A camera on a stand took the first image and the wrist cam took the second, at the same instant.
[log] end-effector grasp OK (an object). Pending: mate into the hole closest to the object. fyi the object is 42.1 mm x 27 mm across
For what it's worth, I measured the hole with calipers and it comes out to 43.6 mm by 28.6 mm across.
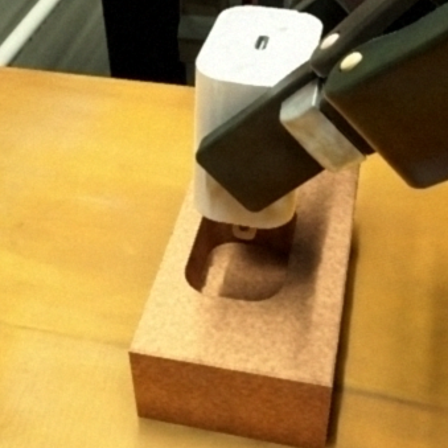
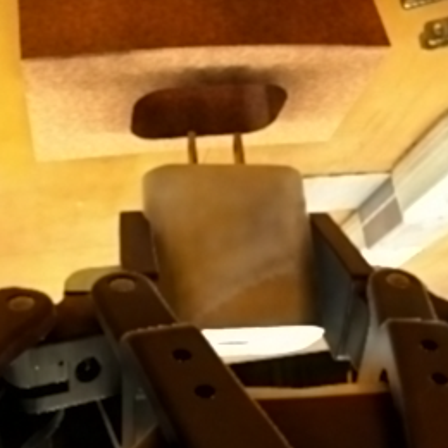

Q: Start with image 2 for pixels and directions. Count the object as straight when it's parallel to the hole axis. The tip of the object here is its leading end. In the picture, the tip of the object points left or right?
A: right
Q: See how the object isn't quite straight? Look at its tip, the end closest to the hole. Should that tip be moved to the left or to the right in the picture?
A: Left
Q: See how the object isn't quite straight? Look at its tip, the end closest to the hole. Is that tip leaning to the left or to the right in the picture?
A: Right
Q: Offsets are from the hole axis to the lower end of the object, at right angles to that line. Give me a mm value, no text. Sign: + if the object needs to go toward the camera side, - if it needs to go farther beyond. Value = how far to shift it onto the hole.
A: -2
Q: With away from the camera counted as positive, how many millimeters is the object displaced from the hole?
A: -2 mm
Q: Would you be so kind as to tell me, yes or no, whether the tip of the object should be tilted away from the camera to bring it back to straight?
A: No
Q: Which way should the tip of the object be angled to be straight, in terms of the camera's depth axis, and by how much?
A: Toward the camera, 4°
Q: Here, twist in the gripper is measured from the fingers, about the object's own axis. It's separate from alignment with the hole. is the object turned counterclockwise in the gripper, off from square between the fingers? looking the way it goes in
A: no
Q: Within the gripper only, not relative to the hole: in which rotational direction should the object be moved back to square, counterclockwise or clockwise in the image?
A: Counterclockwise
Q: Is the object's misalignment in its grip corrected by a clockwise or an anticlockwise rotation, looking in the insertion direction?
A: Anticlockwise
